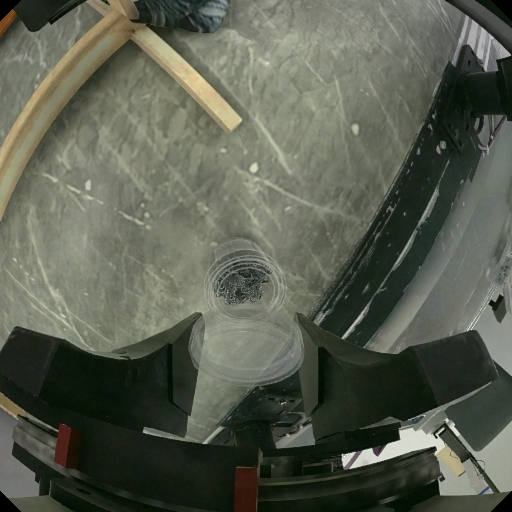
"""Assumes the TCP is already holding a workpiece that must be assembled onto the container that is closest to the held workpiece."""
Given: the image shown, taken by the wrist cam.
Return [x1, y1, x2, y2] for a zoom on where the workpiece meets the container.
[130, 220, 340, 430]
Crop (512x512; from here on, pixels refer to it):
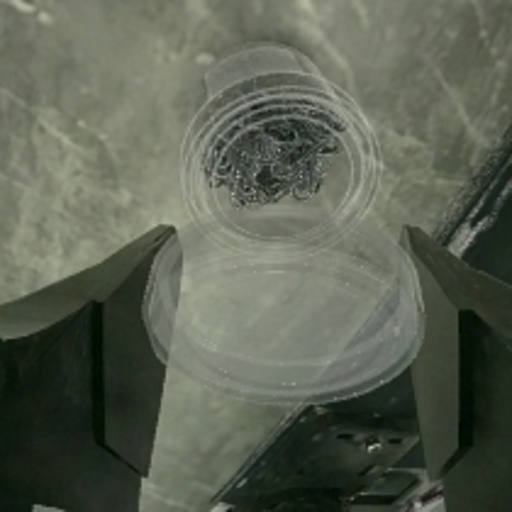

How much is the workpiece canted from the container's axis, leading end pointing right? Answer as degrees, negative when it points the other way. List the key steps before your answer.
Leading end at (284, 298)
10 mm back along its center line: (282, 335)
If it were straight, that would be at (293, 329)
The difference has a component of 12.0 px left
At about 4.83 px/mm, that's 12.0 / 4.83 = 2.5 mm
Its tail end leans asin(2.5 / 10) = 14° that way, so its leading end points right
Final answer: +14

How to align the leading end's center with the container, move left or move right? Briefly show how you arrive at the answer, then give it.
Leading end at (284, 298), container at (284, 182)
Gap along the axis ≈ 47.4 mm
Pushed straight on, it lands at (254, 188)
Its miss has a component of 30.7 px left
Scale that way ≈ 3.48 px/mm
Offset = 30.7 / 3.48 = 8.8 mm
Final answer: Right

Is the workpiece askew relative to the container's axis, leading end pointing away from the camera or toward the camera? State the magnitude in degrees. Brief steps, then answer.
Leading end at (284, 298)
10 mm back along its center line: (282, 335)
If it were straight, that would be at (293, 329)
The difference has a component of 3.9 px away from the camera
At about 3.27 px/mm, that's 3.9 / 3.27 = 1.2 mm
Its tail end leans asin(1.2 / 10) = 7° that way, so its leading end points toward the camera
Final answer: Toward, 7 degrees
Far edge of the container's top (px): (303, 245)
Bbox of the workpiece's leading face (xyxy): [151, 201, 418, 365]
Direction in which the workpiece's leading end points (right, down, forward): [0.01, -0.52, 0.85]
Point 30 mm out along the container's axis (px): (306, 243)
